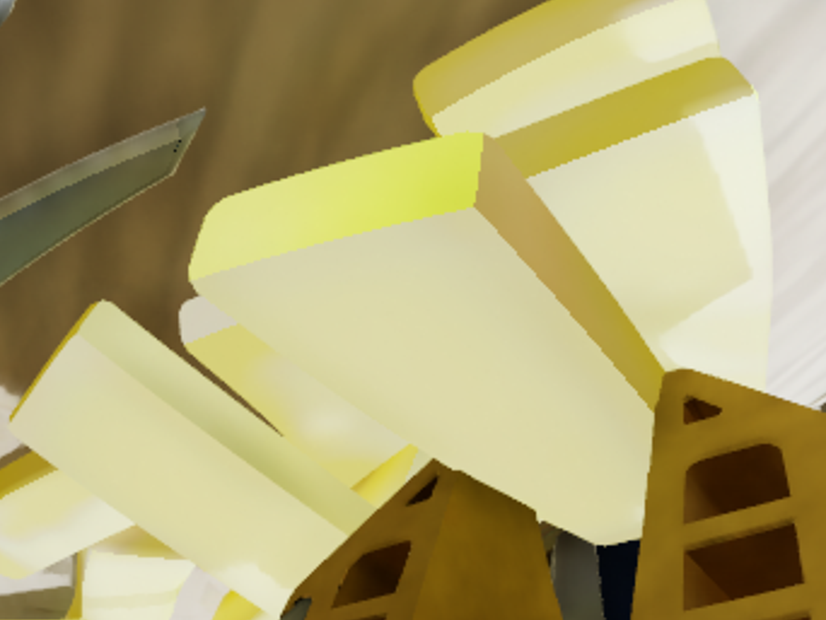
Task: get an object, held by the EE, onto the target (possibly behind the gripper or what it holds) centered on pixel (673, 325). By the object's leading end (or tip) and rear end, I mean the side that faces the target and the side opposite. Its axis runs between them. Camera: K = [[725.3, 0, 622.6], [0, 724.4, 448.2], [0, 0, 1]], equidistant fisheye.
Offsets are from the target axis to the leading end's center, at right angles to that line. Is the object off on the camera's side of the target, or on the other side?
the camera's side

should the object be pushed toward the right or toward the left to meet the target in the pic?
toward the right

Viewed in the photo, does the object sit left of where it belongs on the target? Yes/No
Yes

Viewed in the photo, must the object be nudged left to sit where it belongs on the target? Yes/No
No

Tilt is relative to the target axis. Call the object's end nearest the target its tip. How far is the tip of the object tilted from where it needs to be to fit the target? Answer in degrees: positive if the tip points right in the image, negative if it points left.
+10°

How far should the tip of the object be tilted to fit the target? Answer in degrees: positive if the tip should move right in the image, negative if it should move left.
-10°

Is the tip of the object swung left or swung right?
It's swung right.
